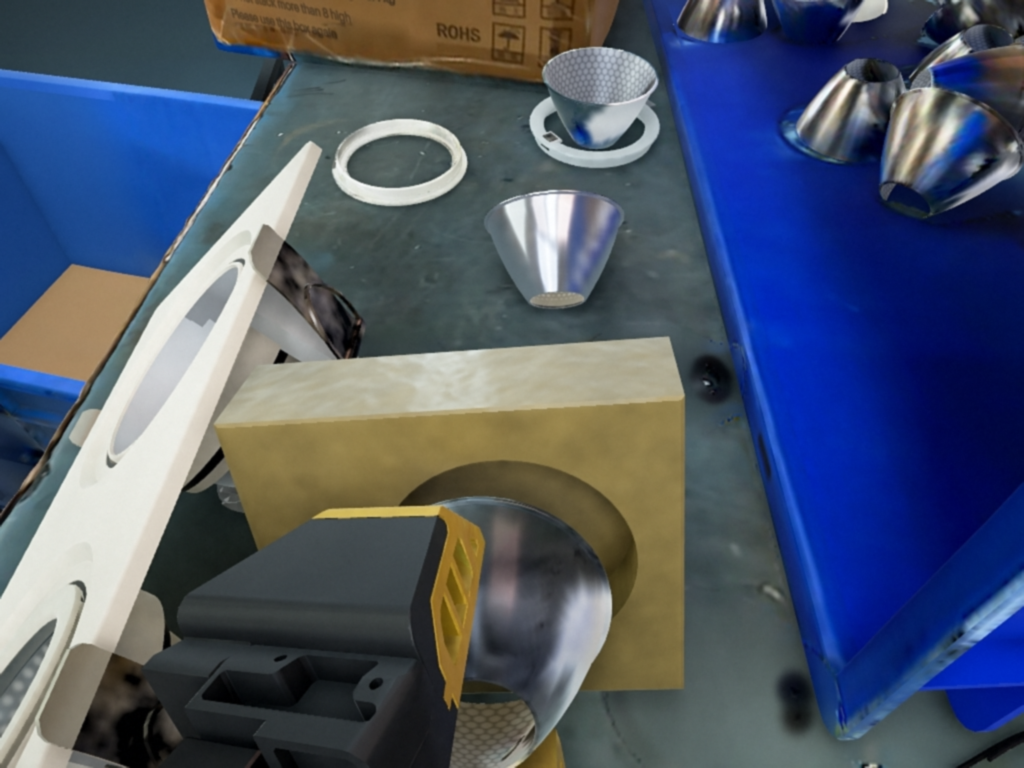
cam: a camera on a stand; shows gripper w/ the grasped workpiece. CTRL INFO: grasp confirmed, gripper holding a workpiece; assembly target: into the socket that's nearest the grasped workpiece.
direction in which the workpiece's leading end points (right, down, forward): [0.01, -0.36, 0.93]
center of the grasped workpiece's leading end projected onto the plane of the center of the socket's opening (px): [486, 585]
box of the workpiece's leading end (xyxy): [355, 496, 611, 708]
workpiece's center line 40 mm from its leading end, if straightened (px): [468, 728]
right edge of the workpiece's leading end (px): [610, 619]
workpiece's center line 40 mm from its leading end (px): [475, 712]
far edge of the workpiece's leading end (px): [473, 707]

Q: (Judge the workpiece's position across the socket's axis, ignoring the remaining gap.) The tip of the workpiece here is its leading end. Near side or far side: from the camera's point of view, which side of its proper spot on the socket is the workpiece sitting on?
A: Far side

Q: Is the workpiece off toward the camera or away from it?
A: away

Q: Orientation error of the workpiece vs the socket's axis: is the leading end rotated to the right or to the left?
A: left

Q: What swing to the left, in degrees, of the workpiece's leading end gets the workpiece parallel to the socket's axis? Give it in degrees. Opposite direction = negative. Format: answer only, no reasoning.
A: -2
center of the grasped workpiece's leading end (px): [483, 608]

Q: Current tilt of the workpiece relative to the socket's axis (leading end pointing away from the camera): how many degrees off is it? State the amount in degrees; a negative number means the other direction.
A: +9

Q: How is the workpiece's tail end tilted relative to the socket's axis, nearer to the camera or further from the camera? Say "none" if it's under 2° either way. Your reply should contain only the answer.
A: nearer
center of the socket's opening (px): [509, 564]
